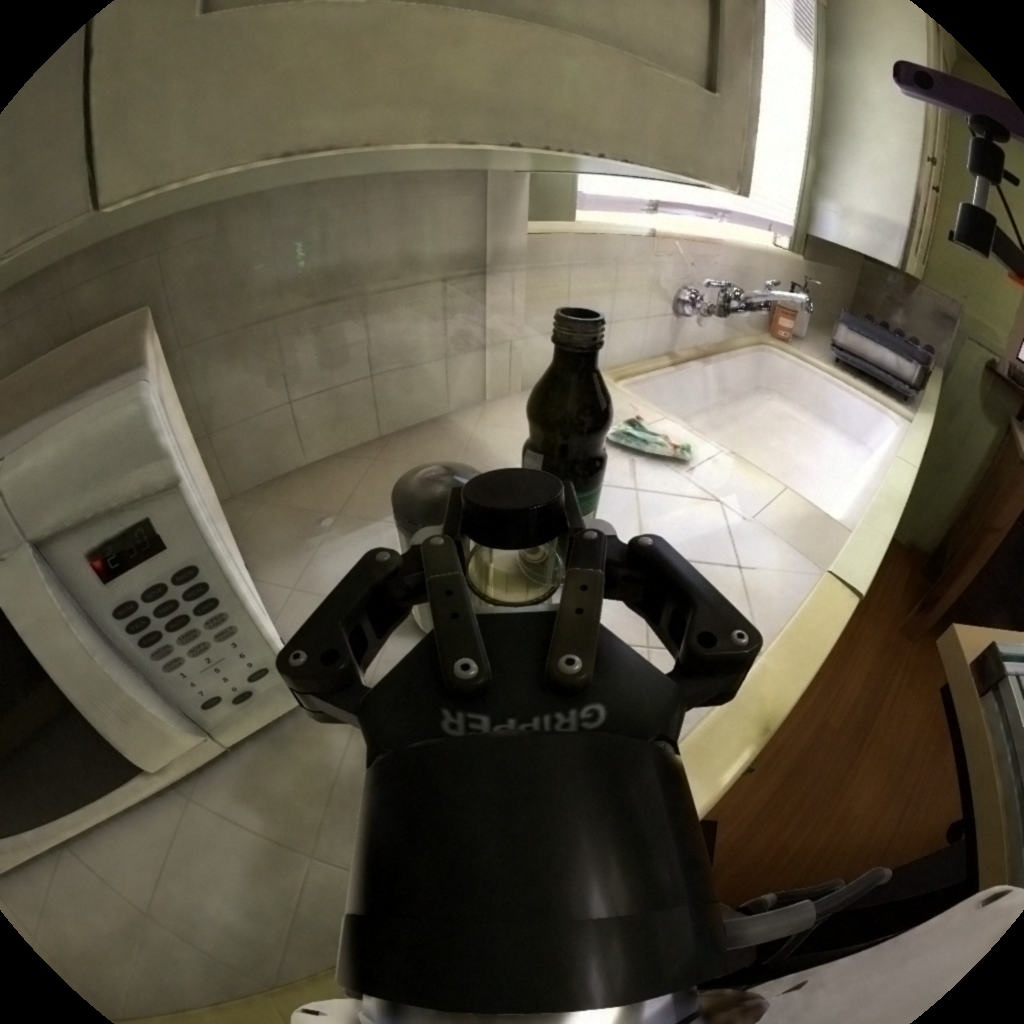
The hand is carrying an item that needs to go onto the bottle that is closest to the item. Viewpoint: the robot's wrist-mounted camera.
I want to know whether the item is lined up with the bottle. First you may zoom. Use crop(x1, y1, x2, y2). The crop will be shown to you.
crop(440, 460, 600, 620)
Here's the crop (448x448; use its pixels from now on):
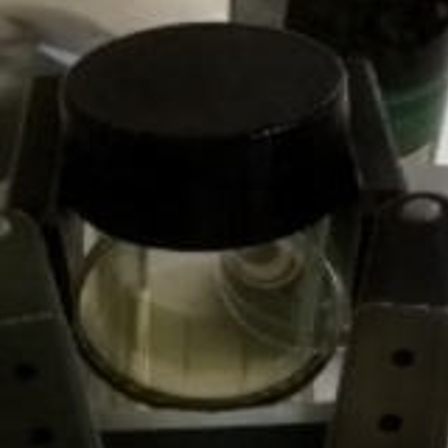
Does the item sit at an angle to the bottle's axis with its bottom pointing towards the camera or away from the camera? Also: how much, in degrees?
Towards, 13°
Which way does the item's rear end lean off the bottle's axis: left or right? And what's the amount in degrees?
Left, 4°
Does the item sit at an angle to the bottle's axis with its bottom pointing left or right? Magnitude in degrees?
Right, 4°
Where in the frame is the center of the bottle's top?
[209, 236]
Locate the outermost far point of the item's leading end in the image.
[213, 112]
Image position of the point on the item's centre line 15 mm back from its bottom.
[203, 80]
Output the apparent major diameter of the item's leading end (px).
286 px
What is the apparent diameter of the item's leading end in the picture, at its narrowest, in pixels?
141 px
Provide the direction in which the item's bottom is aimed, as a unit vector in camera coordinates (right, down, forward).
[0.04, 0.88, 0.47]
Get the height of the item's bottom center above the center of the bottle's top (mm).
12.0 mm
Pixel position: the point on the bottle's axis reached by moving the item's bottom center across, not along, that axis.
[212, 176]
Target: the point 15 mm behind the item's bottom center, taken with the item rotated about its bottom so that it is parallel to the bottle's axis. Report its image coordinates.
[211, 94]
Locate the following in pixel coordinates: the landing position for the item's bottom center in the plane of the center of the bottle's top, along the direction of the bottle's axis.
[205, 235]
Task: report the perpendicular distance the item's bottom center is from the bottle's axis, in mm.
0.6 mm
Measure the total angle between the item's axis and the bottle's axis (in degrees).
14°
